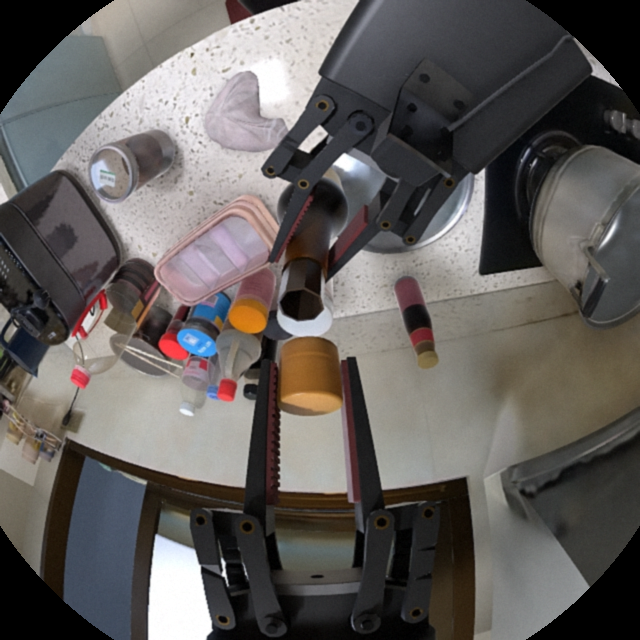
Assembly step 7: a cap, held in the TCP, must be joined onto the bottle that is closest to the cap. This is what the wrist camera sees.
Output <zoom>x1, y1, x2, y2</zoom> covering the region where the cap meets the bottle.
<zoom>230, 240, 400, 410</zoom>
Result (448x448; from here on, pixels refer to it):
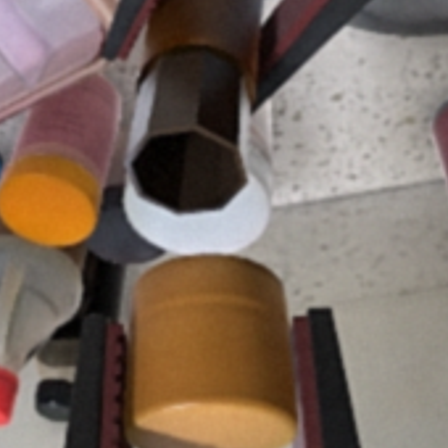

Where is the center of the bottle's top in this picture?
[185, 173]

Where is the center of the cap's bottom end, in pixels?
[207, 297]

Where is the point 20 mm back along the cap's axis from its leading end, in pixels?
[210, 382]

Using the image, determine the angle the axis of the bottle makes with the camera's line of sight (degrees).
44 degrees

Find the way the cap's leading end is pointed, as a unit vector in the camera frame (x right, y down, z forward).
[-0.05, -0.77, 0.63]

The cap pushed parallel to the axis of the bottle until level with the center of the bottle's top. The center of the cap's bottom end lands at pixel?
[213, 211]

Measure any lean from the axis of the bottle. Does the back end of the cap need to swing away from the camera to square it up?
No

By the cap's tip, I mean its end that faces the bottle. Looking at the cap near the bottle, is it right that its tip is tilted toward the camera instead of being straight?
Yes

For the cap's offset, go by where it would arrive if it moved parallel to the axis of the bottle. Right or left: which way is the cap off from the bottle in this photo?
It's off to the right.

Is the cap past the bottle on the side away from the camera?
Yes

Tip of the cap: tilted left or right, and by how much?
Left by 5°

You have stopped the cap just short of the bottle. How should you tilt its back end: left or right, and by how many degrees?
Left, 5°
